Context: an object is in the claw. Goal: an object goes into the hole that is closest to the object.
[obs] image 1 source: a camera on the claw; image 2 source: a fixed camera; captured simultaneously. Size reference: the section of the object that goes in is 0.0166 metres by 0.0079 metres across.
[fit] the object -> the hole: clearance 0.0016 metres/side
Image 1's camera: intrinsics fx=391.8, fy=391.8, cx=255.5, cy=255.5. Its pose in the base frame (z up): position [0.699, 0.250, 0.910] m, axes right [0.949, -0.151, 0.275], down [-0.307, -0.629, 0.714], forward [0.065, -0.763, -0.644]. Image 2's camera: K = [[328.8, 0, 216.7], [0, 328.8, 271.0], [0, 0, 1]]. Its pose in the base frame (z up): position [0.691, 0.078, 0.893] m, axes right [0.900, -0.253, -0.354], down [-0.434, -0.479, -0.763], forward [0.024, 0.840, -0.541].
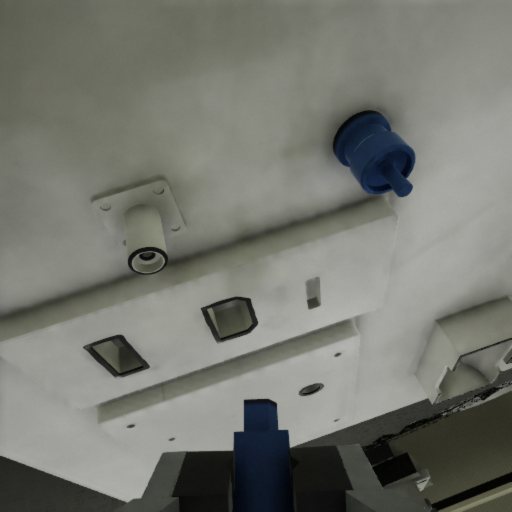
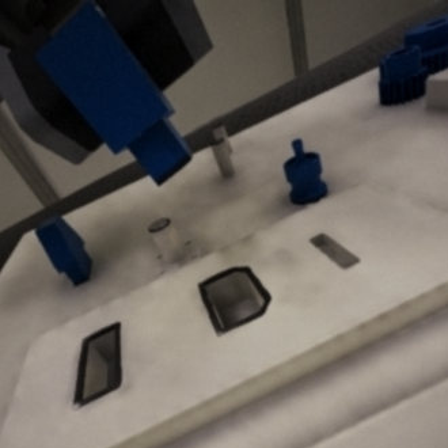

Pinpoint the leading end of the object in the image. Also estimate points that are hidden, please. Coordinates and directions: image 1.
(261, 416)

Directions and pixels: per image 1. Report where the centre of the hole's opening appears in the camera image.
(232, 319)

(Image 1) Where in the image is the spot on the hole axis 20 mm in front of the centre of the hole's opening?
(248, 377)

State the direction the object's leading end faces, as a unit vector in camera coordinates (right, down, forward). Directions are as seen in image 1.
[-0.02, -0.64, 0.77]

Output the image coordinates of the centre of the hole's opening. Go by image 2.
(232, 294)

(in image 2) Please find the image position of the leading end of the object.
(177, 167)

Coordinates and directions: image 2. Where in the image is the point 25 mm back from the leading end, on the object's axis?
(89, 51)

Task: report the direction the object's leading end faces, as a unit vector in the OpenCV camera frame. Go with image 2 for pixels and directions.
[0.59, 0.72, 0.37]

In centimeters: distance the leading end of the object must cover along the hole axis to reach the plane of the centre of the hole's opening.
3.3 cm

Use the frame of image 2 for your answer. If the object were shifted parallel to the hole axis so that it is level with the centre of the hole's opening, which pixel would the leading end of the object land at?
(229, 284)

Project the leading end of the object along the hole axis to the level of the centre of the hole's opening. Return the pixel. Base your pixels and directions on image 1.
(230, 311)

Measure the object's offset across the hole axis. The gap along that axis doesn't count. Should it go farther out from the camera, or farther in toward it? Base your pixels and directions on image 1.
Farther out from the camera, 4 mm.

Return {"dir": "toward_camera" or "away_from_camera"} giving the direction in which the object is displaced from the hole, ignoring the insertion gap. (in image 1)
{"dir": "toward_camera"}

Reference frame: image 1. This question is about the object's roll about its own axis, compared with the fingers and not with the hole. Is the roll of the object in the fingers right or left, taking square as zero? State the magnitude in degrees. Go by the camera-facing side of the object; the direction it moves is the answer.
0°

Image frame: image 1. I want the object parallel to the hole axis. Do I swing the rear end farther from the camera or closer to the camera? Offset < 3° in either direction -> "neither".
Farther

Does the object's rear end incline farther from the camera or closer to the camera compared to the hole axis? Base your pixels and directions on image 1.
Closer

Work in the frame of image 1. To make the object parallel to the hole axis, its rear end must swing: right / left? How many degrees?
Right, 14°

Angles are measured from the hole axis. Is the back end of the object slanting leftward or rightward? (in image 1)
It slants leftward.

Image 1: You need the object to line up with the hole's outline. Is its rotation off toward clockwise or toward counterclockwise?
It's off toward clockwise.

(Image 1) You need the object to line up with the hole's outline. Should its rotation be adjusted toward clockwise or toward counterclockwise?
It should be adjusted toward counterclockwise.

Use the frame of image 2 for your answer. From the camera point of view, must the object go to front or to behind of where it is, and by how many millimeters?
To front, 4 mm

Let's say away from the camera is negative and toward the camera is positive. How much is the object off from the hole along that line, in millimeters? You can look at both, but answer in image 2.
-4 mm
